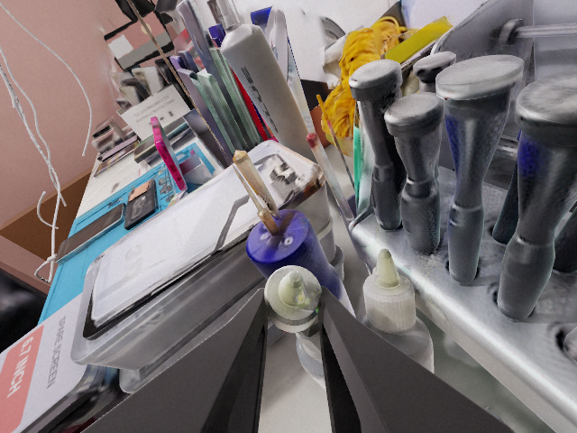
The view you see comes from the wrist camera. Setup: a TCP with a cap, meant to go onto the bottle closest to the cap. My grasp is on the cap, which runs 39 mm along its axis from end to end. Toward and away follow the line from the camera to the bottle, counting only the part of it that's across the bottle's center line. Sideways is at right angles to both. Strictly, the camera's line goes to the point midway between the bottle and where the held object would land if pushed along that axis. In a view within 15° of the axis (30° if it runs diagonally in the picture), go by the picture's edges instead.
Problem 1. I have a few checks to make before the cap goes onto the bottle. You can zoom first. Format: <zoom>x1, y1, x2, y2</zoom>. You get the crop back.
<zoom>180, 220, 350, 390</zoom>
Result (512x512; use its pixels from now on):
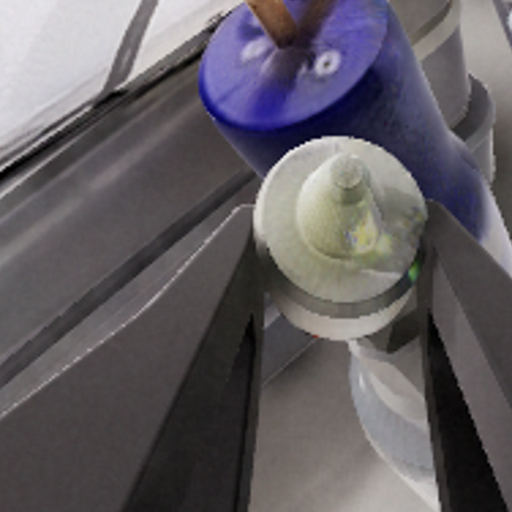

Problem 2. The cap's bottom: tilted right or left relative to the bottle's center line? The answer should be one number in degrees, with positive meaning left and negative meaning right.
10

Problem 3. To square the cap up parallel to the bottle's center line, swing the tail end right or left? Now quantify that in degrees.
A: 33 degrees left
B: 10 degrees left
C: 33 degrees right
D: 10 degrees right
B

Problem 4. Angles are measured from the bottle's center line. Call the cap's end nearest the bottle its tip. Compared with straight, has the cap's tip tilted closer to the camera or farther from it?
Farther from the camera.

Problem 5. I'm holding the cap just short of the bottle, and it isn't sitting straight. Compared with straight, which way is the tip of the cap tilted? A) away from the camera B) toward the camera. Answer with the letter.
A

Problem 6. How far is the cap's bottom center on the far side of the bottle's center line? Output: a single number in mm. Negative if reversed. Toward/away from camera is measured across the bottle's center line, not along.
1.6

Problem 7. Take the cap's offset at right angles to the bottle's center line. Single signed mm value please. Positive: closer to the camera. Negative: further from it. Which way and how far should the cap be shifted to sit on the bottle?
1.6

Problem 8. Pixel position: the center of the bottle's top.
(388, 305)

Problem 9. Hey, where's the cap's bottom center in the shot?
(336, 259)

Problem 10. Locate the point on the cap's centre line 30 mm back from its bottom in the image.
(338, 194)

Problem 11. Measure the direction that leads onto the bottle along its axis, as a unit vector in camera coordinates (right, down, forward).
[0.40, 0.66, 0.63]

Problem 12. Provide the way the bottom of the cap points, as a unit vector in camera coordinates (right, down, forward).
[0.00, 0.54, 0.84]

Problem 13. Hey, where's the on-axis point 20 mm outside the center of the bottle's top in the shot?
(339, 247)

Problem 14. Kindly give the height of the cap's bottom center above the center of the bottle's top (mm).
16.0 mm
